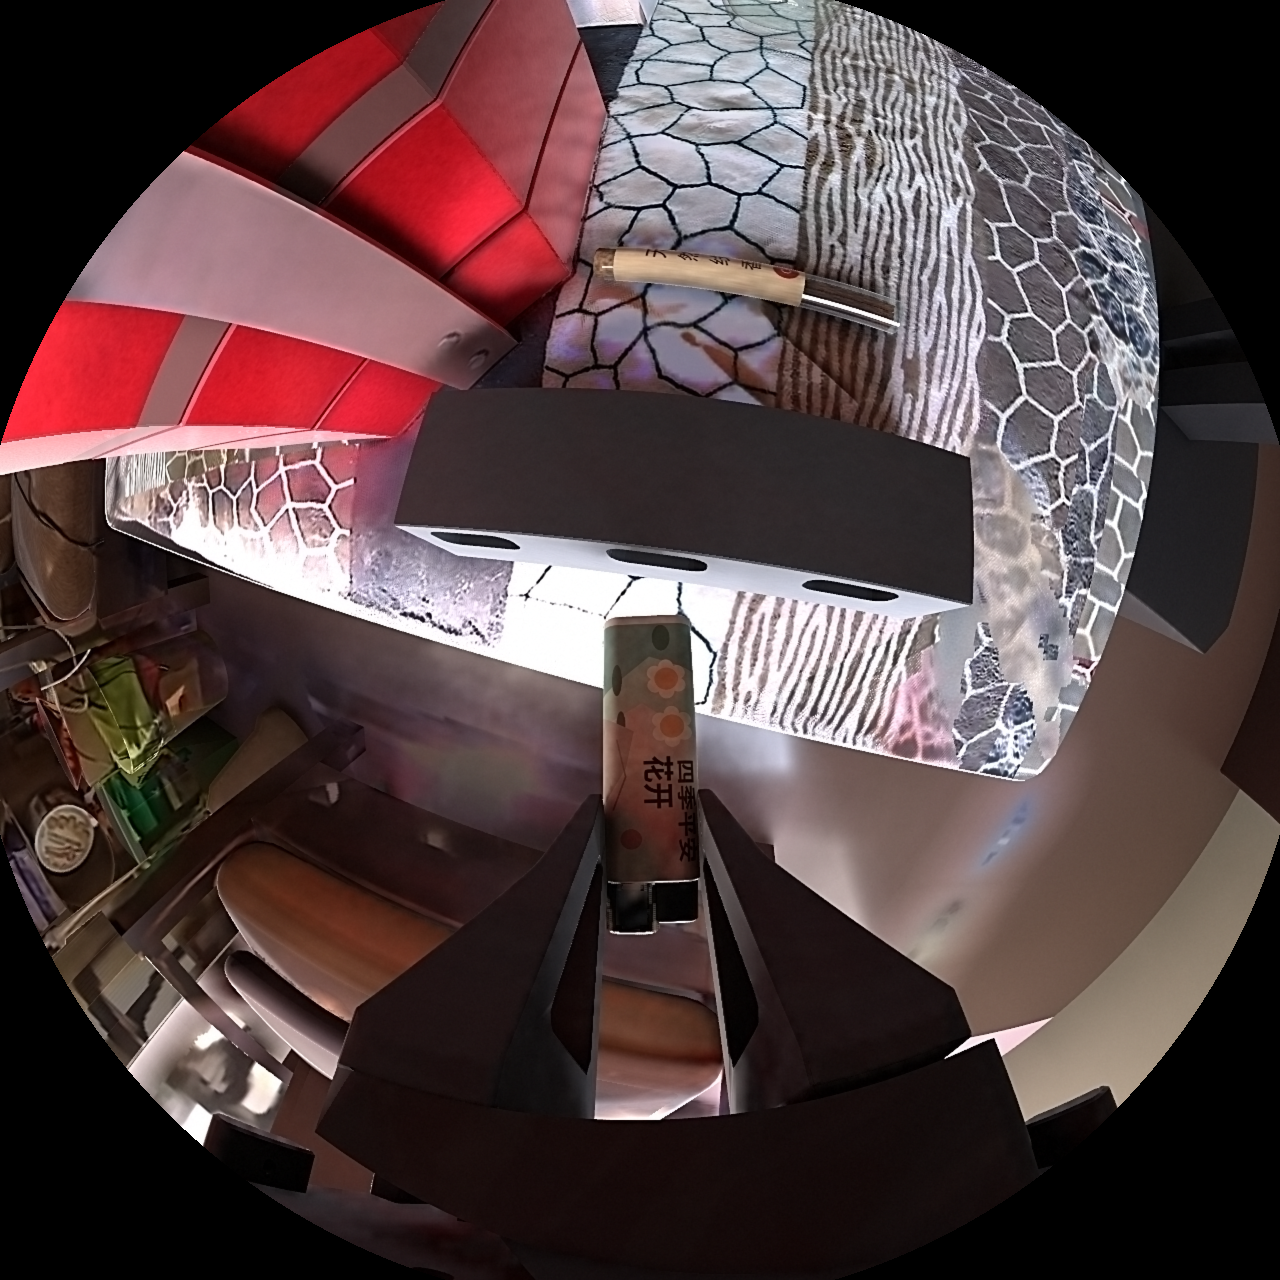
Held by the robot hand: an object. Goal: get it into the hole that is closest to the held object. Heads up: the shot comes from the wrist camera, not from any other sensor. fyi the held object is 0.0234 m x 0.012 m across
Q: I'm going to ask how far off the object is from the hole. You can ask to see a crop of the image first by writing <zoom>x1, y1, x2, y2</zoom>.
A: <zoom>270, 420, 840, 990</zoom>
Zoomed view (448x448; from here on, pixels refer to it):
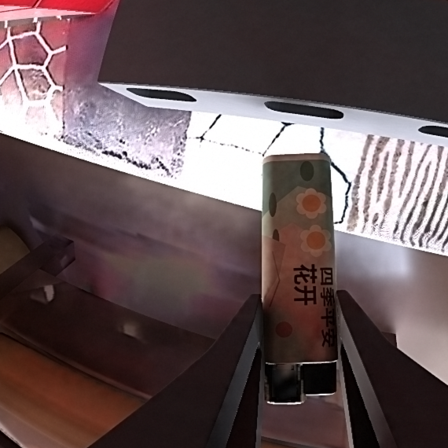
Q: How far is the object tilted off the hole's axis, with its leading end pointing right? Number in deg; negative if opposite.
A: -9
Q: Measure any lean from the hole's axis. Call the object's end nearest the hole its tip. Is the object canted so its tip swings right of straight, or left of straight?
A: Left
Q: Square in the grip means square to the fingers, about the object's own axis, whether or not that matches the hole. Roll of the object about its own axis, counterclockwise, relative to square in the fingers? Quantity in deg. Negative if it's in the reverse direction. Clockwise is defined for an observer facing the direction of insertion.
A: 1
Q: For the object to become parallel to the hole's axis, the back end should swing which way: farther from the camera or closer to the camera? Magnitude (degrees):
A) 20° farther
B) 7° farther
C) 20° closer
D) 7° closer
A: A
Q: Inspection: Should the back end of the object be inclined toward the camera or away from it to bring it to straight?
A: The back end should be inclined 20° away from the camera.
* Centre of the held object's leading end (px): [296, 159]
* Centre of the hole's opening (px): [304, 110]
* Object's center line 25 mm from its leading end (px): [298, 230]
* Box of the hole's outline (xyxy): [264, 101, 343, 118]
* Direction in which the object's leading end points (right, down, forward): [-0.02, -0.93, 0.36]
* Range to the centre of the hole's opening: 13.2 cm
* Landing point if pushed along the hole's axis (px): [304, 108]
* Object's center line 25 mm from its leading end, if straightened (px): [285, 230]
